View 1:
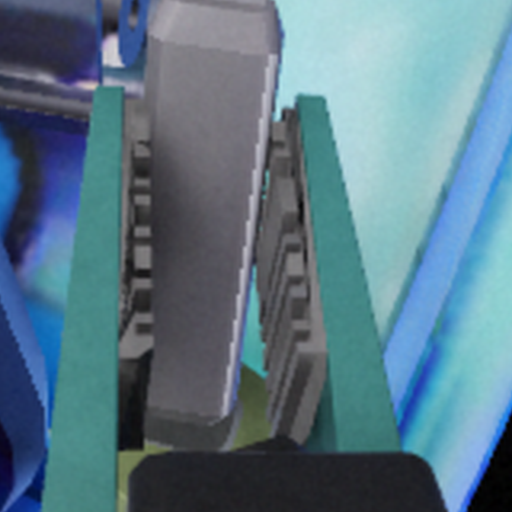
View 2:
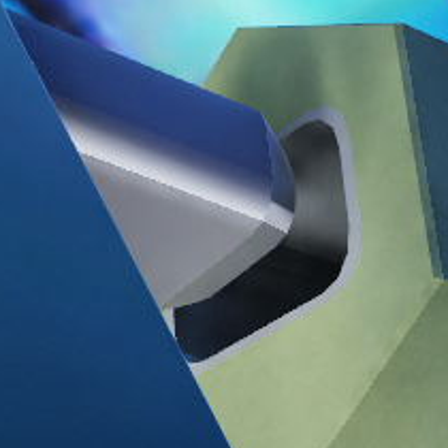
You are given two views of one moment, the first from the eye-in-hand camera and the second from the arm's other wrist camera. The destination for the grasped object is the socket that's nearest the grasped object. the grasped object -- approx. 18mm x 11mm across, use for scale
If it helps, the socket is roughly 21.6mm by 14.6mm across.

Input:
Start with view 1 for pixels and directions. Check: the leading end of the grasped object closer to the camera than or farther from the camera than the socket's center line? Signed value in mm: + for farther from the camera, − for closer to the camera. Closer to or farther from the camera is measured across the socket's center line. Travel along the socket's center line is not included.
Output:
-0.7

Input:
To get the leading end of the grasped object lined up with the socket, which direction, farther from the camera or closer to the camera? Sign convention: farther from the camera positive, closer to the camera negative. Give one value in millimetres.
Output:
0.7

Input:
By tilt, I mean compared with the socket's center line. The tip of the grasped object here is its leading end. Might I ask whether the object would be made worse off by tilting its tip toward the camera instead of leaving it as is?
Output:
Yes

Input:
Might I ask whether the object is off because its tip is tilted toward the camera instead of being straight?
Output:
Yes

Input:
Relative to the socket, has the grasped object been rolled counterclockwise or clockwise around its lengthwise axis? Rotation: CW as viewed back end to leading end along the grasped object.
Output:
Counterclockwise

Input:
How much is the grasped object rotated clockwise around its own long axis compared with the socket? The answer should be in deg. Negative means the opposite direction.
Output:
-5
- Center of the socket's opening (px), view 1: (170, 411)
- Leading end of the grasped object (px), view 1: (181, 404)
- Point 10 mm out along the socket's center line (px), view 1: (174, 372)
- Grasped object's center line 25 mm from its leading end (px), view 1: (191, 293)
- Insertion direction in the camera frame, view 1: [-0.08, 0.81, 0.58]
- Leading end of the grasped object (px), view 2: (237, 228)
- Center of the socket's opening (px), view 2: (253, 243)
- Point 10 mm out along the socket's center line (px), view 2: (150, 210)
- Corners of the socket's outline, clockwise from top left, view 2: (169, 216), (334, 103), (355, 275), (176, 377)
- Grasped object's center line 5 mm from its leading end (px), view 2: (185, 209)
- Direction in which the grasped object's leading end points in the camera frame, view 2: [0.82, 0.36, 0.45]
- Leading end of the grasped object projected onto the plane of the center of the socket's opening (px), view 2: (268, 238)
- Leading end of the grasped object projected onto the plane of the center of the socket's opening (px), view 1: (180, 415)

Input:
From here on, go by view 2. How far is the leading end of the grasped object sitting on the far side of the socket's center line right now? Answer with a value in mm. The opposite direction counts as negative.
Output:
-1.7

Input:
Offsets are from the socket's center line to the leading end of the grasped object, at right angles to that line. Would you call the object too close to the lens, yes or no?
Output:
Yes
